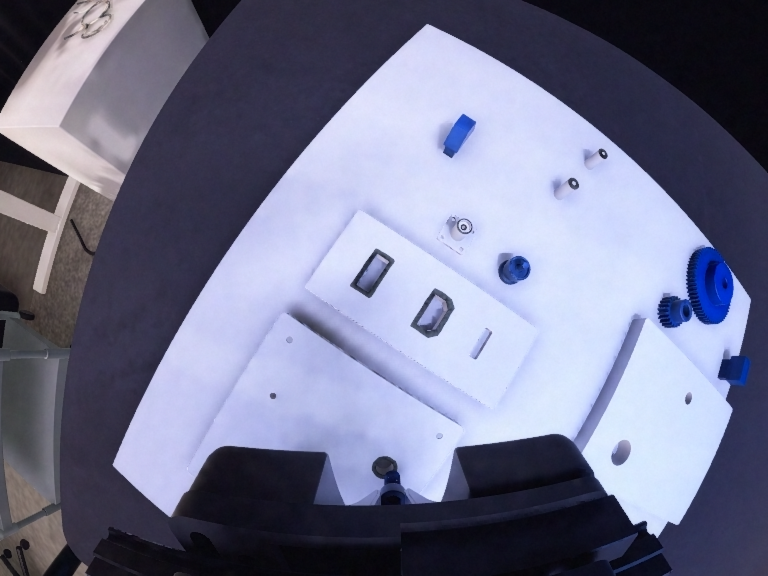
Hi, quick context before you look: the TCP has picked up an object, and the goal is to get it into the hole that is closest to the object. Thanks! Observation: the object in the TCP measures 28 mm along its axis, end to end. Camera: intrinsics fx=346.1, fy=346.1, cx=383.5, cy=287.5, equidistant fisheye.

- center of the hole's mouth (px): (384,467)
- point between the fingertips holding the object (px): (391,496)
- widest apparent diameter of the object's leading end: 16 px
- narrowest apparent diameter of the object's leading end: 14 px
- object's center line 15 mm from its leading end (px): (392,489)
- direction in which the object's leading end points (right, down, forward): [0.01, 0.11, 0.99]
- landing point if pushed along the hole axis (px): (392,476)

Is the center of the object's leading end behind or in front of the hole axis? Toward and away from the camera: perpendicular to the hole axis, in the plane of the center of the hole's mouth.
behind
